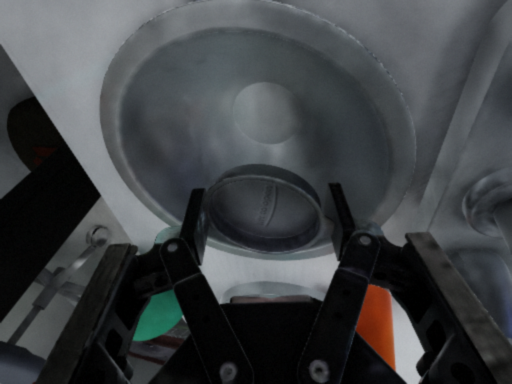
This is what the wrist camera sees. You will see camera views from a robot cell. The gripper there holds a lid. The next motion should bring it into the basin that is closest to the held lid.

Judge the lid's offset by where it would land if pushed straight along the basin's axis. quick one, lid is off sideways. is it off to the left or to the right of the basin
to the right

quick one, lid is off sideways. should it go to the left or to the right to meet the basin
to the left

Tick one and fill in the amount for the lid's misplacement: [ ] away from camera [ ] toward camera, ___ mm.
Away from camera, 9.3 mm

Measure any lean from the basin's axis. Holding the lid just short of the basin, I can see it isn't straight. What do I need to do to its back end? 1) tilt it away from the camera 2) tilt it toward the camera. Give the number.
2

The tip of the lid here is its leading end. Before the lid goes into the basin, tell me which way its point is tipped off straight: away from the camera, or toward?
Toward

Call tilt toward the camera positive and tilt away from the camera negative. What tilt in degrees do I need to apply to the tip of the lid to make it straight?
-2°
